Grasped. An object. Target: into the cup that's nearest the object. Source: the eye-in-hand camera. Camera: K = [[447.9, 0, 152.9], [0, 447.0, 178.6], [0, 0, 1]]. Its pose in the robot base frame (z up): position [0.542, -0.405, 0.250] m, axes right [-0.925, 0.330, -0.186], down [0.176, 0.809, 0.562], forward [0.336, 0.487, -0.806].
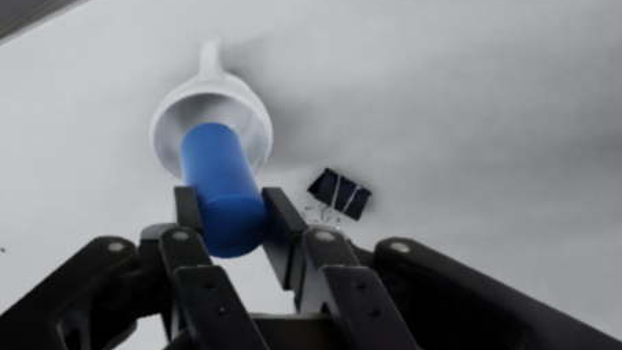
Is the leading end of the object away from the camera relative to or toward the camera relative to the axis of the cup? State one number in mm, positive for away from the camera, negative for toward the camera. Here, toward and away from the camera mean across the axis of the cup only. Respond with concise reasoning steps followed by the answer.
Leading end at [210, 149], cup at [208, 144]
Gap along the axis ≈ 15.0 mm
Pushed straight in, it lands at [212, 134]
Its miss has a component of 10.4 px toward the camera
Scale that way ≈ 1.72 px/mm
Offset = 10.4 / 1.72 = 6.0 mm
Answer: -6.0
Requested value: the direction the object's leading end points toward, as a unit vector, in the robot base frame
[0.20, -0.01, -0.98]
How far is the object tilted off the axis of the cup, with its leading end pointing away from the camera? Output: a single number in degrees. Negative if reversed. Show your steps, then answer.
Leading end at [210, 149]
50 mm back along its center line: [225, 211]
If it were straight, that would be at [199, 215]
The difference has a component of 7.2 px toward the camera
At about 2.03 px/mm, that's 7.2 / 2.03 = 3.5 mm
Its tail end leans asin(3.5 / 50) = 4° that way, so its leading end points away from the camera
Answer: 4
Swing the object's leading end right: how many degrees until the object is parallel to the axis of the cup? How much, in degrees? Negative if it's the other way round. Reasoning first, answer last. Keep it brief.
Leading end at [210, 149]
50 mm back along its center line: [225, 211]
If it were straight, that would be at [199, 215]
The difference has a component of 25.3 px right
At about 2.63 px/mm, that's 25.3 / 2.63 = 9.6 mm
Its tail end leans asin(9.6 / 50) = 11° that way, so its leading end points left
Answer: 11
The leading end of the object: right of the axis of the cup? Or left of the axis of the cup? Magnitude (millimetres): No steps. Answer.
1.1 mm right
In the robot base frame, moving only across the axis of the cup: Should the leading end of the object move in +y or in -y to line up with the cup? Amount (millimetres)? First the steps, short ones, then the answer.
Move right ≈ -1.1 mm, along [-0.91, 0.40, 0.00]
Move away from the camera ≈ 6.0 mm, along [0.40, 0.91, 0.00]
y: -1.1 × 0.4 + 6.0 × 0.91 = 5.0 mm
Answer: 5.0 mm +y
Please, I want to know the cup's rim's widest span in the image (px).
110
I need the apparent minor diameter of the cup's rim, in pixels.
95
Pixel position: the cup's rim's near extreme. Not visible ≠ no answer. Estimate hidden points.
[217, 94]
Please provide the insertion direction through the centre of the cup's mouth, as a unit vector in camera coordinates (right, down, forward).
[0.19, -0.56, 0.81]
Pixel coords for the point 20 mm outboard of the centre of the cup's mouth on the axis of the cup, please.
[205, 165]
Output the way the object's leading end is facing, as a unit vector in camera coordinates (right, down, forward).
[-0.01, -0.52, 0.85]
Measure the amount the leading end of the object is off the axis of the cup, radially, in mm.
6.1
